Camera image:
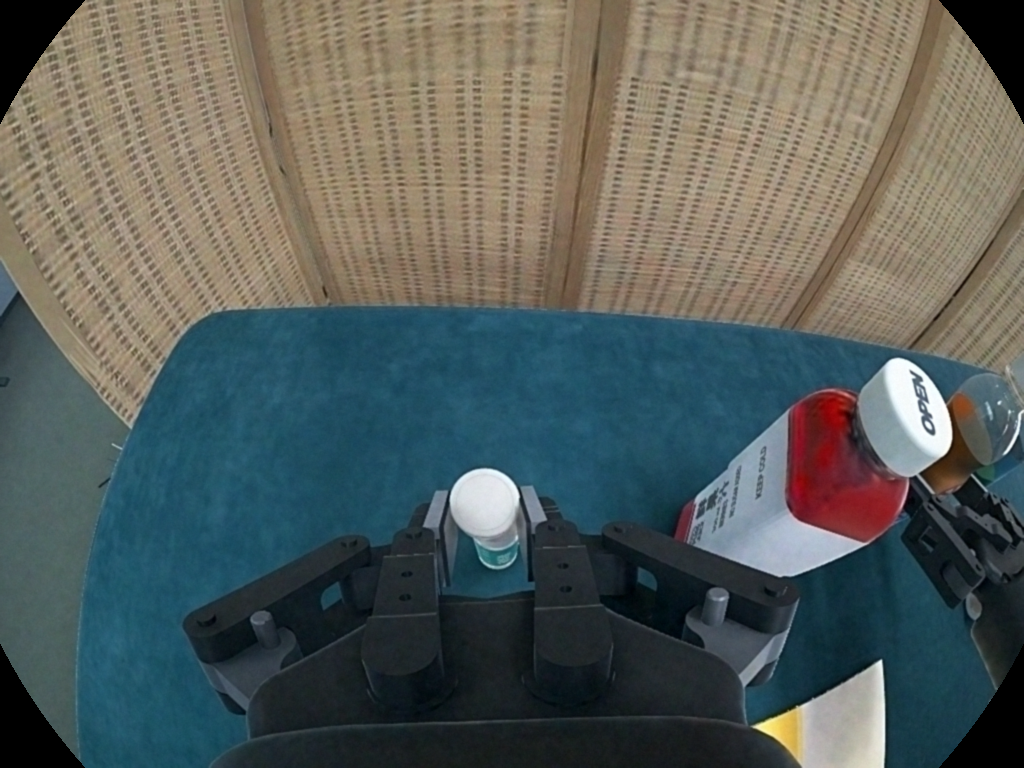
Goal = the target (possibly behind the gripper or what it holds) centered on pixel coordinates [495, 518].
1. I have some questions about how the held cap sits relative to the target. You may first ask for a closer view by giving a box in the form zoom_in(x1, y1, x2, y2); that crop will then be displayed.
zoom_in(430, 480, 560, 610)
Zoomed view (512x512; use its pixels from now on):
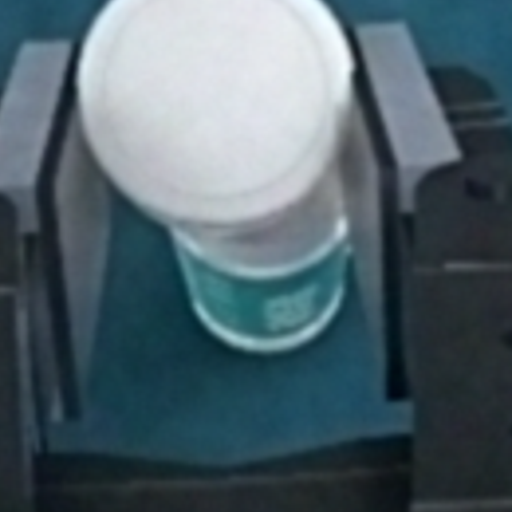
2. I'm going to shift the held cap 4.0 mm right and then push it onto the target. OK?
Not yet. Tilt the held cap's tail end 10° away from the camera, pivoting on its leading end. Then make that move, and slide it straight on.
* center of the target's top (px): (258, 151)
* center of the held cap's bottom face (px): (217, 120)
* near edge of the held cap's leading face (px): (230, 237)
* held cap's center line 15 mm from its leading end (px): (216, 102)
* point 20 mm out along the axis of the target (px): (254, 100)
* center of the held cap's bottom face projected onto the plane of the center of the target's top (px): (222, 152)
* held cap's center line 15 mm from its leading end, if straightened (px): (211, 77)
